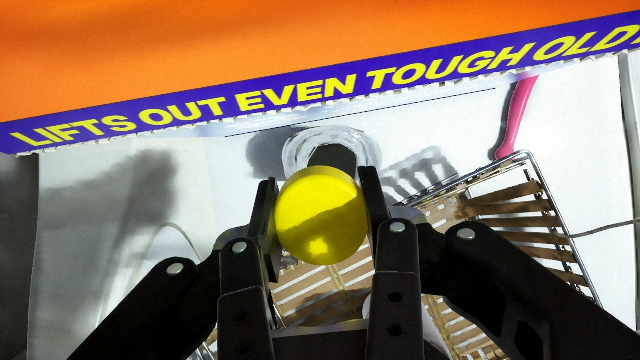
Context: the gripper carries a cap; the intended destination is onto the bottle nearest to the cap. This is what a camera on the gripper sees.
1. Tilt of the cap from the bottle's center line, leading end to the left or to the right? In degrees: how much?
Left, 1 degree

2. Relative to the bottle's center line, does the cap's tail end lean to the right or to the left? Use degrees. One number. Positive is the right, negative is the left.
+1

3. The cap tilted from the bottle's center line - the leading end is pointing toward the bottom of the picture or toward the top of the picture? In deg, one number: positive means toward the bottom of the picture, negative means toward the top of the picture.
-7

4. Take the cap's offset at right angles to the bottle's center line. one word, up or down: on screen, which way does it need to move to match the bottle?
up

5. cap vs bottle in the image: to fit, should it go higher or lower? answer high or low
high

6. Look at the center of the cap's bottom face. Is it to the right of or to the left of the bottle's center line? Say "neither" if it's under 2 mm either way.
Left

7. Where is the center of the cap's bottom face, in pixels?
(321, 208)

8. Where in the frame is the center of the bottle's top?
(332, 171)

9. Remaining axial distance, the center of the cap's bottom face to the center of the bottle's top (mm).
Unclear when looking along the axis: about 12 to 32 mm. A look from the side would help.

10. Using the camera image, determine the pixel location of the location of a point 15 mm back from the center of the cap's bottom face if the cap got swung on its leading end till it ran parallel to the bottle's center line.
(319, 216)

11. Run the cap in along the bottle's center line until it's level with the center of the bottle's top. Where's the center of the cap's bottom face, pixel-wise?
(323, 197)
